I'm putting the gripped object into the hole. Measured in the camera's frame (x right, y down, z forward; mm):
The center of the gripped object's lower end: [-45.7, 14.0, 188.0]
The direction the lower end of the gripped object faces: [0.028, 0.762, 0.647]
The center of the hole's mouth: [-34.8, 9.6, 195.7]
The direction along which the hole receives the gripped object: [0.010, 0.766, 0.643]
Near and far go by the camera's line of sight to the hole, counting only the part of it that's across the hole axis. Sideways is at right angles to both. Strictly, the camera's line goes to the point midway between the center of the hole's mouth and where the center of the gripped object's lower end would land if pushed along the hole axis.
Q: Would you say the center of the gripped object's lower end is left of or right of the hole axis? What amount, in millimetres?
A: 12.9 mm left
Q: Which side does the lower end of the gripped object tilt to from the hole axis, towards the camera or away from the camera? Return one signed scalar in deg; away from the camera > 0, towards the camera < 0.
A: 0
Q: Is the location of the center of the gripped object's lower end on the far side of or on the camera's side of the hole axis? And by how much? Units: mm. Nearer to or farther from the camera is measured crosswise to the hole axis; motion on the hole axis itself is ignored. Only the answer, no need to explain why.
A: 5.2 mm to the camera's side
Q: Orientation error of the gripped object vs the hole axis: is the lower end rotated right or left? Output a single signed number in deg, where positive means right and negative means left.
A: 1
